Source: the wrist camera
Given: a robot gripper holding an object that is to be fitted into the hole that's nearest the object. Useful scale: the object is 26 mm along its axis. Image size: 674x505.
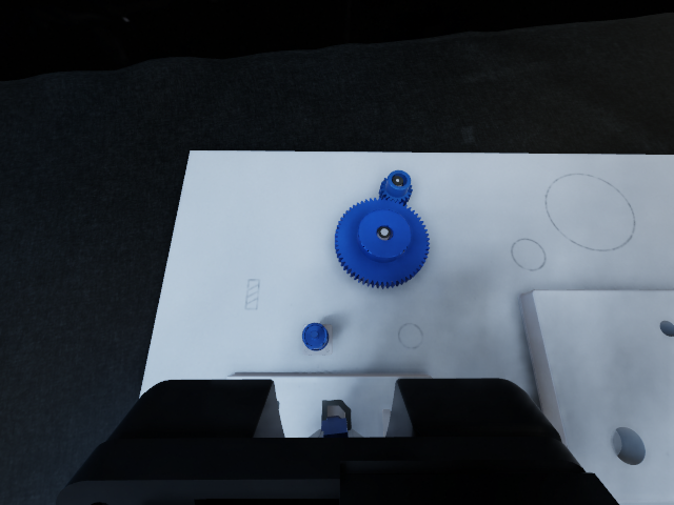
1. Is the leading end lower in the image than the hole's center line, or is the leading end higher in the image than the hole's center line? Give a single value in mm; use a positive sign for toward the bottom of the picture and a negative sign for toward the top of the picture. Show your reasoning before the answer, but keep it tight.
Leading end at [336, 432], hole at [336, 425]
Gap along the axis ≈ 4.3 mm
Pushed straight in, it lands at [336, 431]
Its miss has a component of 6.0 px toward the bottom of the picture
Scale that way ≈ 2.14 px/mm
Offset = 6.0 / 2.14 = 2.8 mm
So: 2.8
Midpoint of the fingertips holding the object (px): [334, 437]
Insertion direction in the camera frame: [-0.01, 0.35, 0.94]
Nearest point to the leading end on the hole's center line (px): [336, 426]
